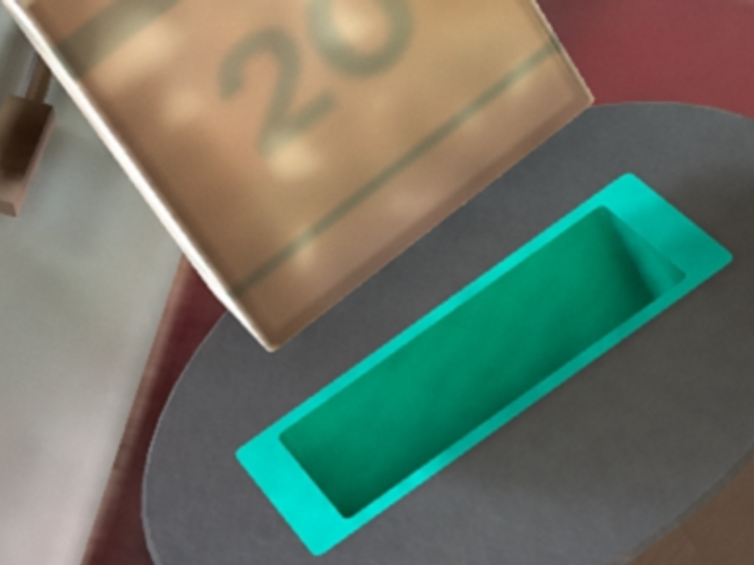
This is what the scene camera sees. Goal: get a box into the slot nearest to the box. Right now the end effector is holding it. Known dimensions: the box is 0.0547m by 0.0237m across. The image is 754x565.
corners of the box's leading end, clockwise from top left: [211, 291], [522, 49], [597, 101], [271, 355]
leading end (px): [400, 198]
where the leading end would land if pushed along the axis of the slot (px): [475, 325]
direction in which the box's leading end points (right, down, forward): [0.51, 0.68, 0.53]
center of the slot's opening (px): [477, 358]
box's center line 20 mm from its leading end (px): [327, 88]
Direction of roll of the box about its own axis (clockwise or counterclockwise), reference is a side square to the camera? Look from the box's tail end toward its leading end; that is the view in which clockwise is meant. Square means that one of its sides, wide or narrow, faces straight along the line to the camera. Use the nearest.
counterclockwise
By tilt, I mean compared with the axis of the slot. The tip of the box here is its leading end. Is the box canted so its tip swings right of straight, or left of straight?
Right
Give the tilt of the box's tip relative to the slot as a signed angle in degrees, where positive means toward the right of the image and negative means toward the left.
+3°
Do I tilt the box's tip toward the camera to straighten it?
No.
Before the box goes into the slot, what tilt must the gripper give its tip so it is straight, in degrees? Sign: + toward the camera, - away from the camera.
-3°
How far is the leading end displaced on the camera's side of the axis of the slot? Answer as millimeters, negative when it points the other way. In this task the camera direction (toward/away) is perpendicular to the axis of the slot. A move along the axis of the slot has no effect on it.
-7.0
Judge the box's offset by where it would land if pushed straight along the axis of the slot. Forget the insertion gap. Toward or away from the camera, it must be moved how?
Toward the camera
